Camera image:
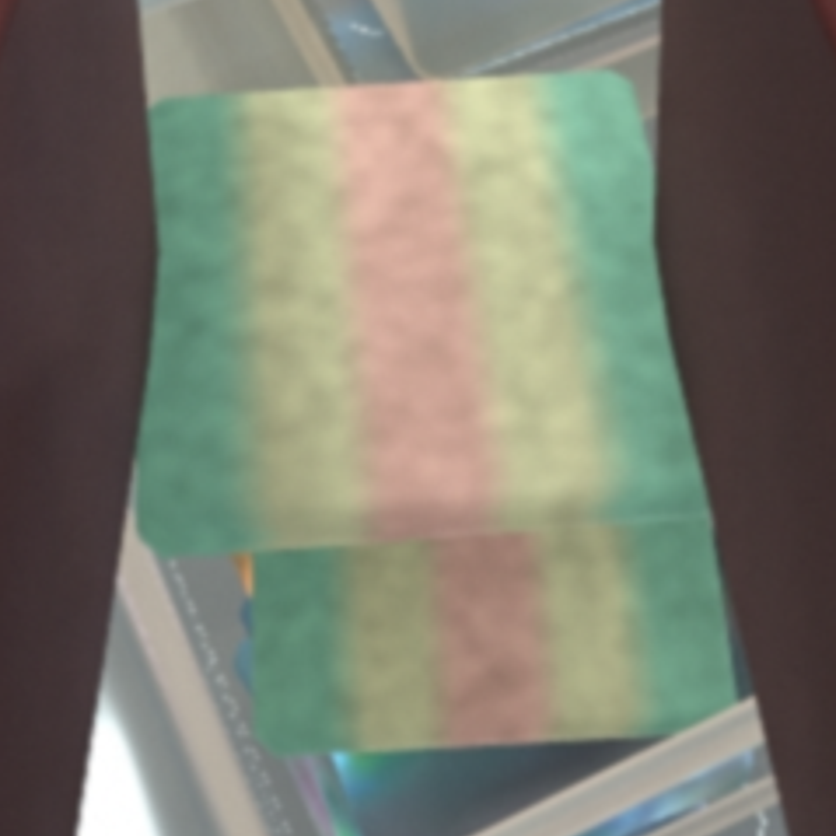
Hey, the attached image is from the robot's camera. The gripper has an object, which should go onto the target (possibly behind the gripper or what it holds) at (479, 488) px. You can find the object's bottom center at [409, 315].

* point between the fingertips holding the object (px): [400, 7]
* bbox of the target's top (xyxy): [245, 265, 745, 745]
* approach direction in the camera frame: [0.01, 0.59, 0.81]
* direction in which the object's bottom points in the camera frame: [0.01, 0.76, 0.65]
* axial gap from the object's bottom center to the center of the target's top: 16 mm
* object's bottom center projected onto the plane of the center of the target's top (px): [411, 483]
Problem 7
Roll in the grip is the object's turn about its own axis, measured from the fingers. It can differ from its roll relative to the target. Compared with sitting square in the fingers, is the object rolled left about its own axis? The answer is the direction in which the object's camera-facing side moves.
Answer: no
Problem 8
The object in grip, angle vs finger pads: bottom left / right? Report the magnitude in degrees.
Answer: 0°
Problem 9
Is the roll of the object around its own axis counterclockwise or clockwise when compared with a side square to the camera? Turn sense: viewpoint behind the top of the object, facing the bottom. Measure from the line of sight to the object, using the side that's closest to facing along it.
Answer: counterclockwise
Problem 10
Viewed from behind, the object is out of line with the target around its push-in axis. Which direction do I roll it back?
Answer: Clockwise
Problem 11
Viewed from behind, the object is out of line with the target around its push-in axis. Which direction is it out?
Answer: Counterclockwise
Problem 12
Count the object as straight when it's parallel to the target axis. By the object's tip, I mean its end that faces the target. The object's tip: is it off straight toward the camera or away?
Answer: Toward, by 13°.
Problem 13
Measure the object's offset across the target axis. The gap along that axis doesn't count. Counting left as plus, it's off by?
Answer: 3 mm
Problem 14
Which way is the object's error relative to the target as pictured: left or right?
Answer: Left
